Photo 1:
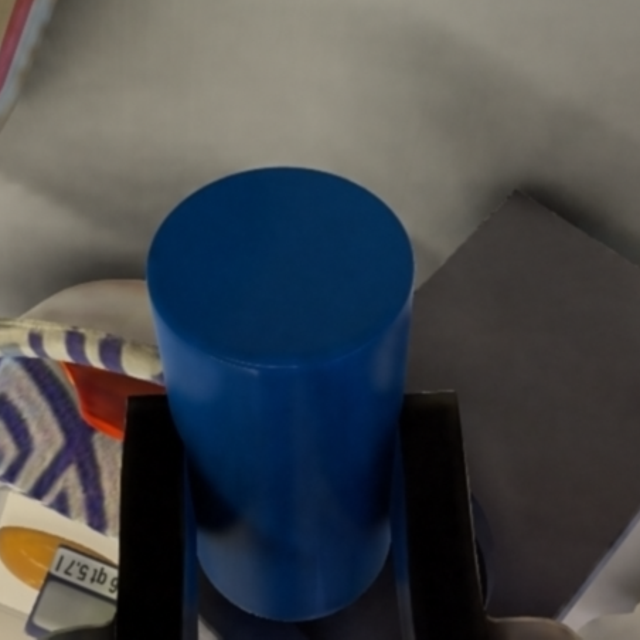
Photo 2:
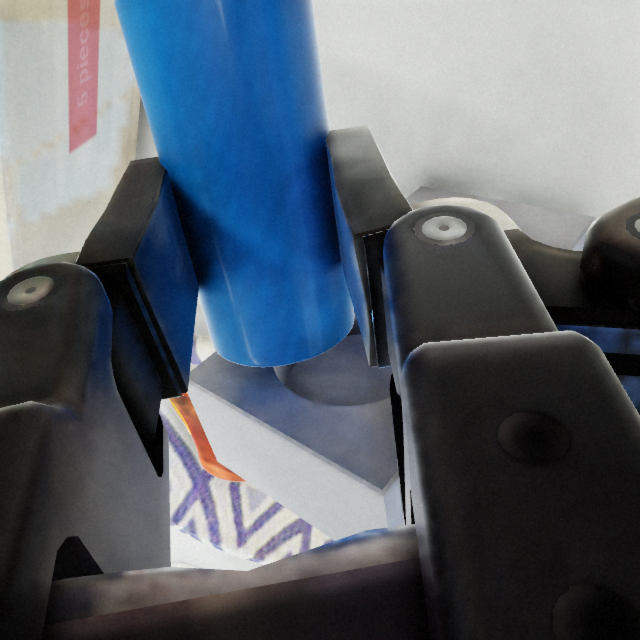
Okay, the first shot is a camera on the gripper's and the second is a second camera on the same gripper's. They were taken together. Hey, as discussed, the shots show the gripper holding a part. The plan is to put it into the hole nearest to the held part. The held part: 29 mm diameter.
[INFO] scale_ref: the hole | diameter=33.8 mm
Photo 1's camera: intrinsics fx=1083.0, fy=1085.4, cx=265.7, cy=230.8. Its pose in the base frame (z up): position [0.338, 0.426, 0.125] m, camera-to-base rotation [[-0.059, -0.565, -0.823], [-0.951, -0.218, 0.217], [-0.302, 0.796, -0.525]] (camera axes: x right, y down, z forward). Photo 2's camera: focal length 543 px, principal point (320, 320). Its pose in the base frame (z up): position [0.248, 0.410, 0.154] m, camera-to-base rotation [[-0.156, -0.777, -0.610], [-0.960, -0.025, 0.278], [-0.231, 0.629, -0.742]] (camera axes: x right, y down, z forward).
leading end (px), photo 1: (292, 527)
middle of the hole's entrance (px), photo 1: (381, 551)
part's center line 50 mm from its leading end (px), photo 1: (282, 314)
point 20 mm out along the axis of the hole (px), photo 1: (386, 503)
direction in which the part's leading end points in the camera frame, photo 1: [0.04, 0.69, 0.73]
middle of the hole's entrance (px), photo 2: (353, 344)
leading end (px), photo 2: (283, 327)
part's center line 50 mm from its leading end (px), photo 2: (226, 56)
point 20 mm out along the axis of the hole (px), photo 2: (340, 262)
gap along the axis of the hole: 5.7 mm
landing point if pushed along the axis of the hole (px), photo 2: (289, 348)
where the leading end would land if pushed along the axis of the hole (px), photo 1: (293, 540)
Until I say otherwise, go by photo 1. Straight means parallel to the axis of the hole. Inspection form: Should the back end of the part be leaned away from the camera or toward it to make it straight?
The back end should be leaned 9° toward the camera.
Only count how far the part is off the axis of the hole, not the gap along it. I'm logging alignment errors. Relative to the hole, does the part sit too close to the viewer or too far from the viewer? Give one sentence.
It sits too far from the viewer.
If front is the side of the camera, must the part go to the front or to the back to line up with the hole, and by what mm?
To the front, 1.7 mm.
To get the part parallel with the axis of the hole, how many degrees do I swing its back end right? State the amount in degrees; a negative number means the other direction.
-1
